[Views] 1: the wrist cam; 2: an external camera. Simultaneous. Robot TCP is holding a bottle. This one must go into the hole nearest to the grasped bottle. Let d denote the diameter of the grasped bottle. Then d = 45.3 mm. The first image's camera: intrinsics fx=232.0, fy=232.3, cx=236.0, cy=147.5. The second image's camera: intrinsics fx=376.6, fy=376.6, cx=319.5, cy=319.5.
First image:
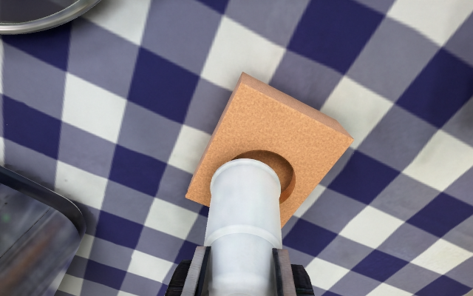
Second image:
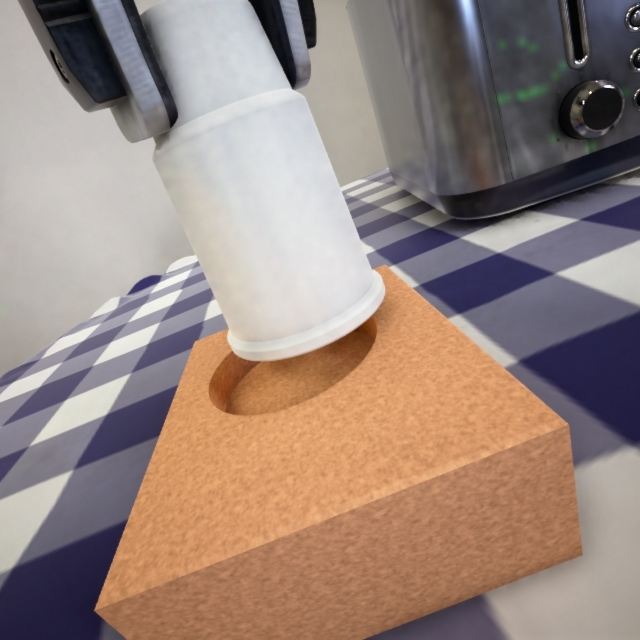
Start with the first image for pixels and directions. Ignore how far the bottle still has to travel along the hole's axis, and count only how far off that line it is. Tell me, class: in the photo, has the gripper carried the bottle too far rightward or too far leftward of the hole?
It has carried it too far leftward.

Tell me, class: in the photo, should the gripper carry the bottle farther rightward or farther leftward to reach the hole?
It should carry it farther rightward.

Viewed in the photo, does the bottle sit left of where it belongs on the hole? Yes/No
Yes

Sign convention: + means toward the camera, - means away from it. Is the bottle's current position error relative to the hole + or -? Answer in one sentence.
The error is +.

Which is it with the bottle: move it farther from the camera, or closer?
Move it farther from the camera, 1.0 mm.

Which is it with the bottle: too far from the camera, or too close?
Too close to the camera, 1.0 mm.
